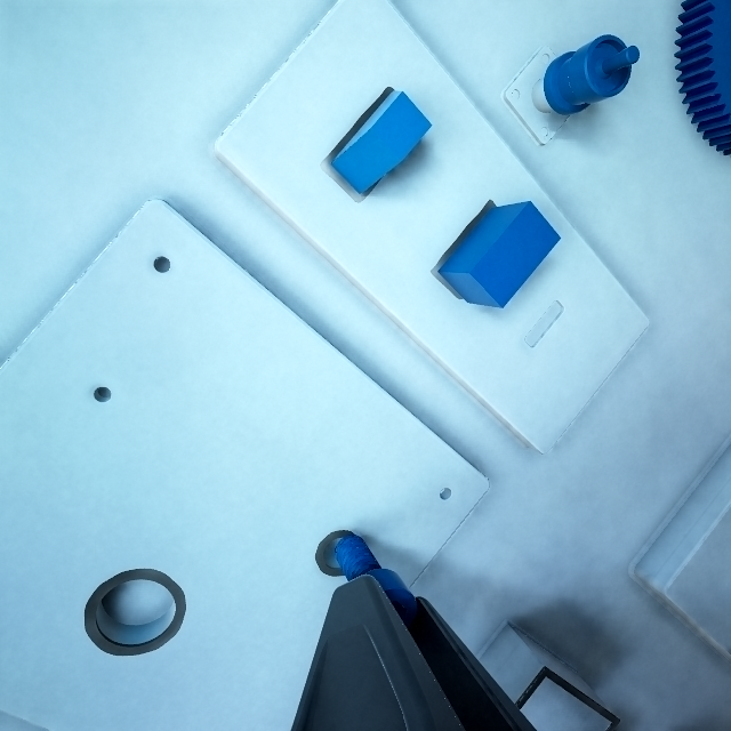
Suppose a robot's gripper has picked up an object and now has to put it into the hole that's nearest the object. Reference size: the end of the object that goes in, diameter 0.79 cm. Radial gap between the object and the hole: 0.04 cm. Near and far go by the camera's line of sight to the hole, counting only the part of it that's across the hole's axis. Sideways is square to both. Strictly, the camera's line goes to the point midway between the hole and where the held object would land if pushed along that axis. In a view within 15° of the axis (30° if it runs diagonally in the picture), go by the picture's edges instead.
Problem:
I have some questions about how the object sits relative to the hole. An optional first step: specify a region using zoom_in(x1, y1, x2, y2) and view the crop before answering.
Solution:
zoom_in(250, 490, 370, 610)
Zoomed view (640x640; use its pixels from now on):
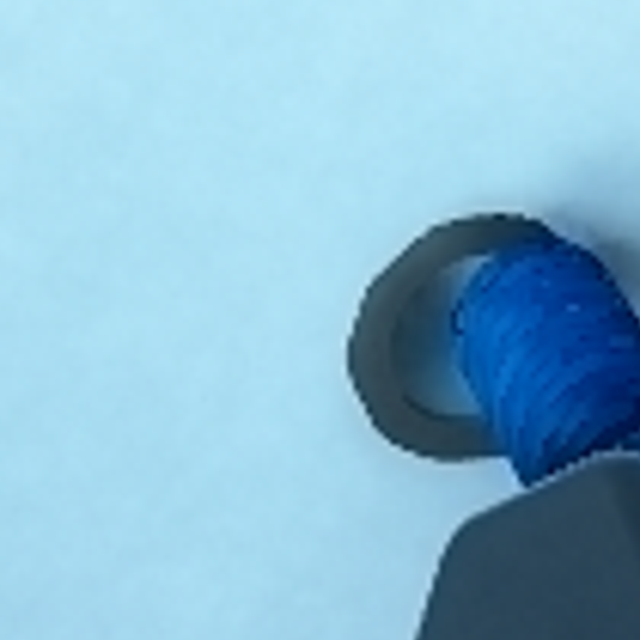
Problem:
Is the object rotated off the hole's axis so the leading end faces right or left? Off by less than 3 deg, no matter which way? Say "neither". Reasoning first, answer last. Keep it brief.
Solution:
Leading end at [529, 312]
10 mm back along its center line: [597, 426]
If it were straight, that would be at [593, 429]
The difference has a component of 5.0 px right
At about 23.69 px/mm, that's 5.0 / 23.69 = 0.2 mm
Its back end leans asin(0.2 / 10) = 1° that way, so its leading end points left
So: neither
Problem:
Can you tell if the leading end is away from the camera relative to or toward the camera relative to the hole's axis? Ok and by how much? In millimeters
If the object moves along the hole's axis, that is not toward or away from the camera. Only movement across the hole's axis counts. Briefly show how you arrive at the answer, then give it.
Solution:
Leading end at [529, 312], hole at [478, 340]
Gap along the axis ≈ 4.8 mm
Pushed straight in, it lands at [502, 261]
Its miss has a component of 55.3 px toward the camera
Scale that way ≈ 18.19 px/mm
Offset = 55.3 / 18.19 = 3.0 mm
So: 3.0 mm toward
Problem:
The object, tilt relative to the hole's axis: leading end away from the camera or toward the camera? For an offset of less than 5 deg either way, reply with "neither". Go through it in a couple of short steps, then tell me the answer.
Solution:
Leading end at [529, 312]
10 mm back along its center line: [597, 426]
If it were straight, that would be at [593, 429]
The difference has a component of 0.5 px toward the camera
At about 19.88 px/mm, that's 0.5 / 19.88 = 0.0 mm
Its back end leans asin(0.0 / 10) = 0° that way
So: neither
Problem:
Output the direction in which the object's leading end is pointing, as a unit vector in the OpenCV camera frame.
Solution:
[-0.32, -0.17, 0.93]
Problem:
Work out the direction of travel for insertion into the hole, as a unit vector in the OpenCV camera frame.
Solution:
[-0.30, -0.18, 0.94]
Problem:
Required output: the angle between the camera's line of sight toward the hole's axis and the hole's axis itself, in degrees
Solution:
33
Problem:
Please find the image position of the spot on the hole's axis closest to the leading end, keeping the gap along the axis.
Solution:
[504, 393]
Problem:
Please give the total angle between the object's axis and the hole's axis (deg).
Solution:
1
